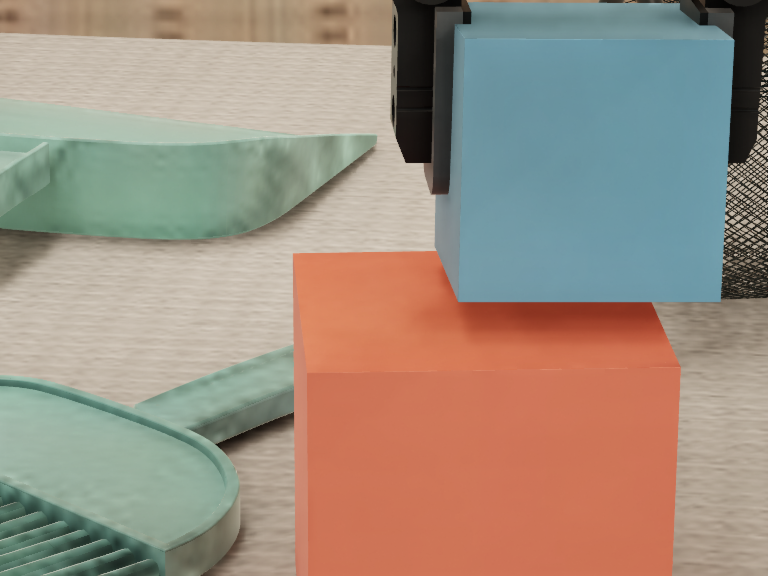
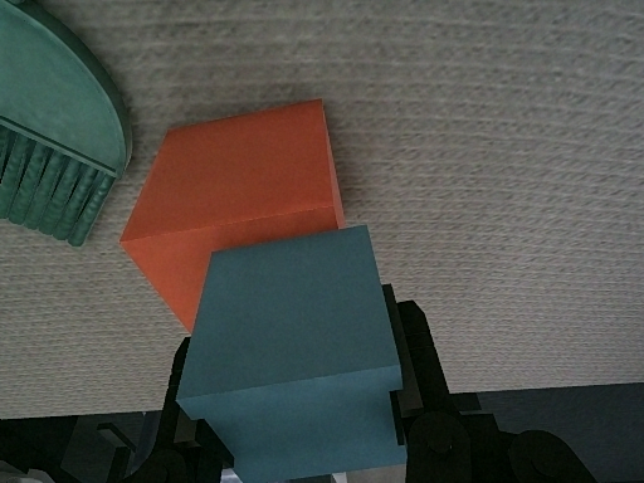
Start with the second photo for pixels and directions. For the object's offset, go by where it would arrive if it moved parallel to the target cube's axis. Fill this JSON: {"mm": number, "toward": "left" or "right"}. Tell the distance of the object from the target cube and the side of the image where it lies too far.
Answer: {"mm": 18, "toward": "right"}
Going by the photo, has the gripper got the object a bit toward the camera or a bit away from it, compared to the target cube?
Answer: A bit toward the camera, 7 mm.
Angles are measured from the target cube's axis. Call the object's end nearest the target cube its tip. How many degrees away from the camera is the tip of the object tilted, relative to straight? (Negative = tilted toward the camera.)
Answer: 6°
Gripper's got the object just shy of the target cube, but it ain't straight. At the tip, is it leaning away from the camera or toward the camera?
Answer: Away
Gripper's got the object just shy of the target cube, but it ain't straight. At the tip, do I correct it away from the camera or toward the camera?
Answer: Toward
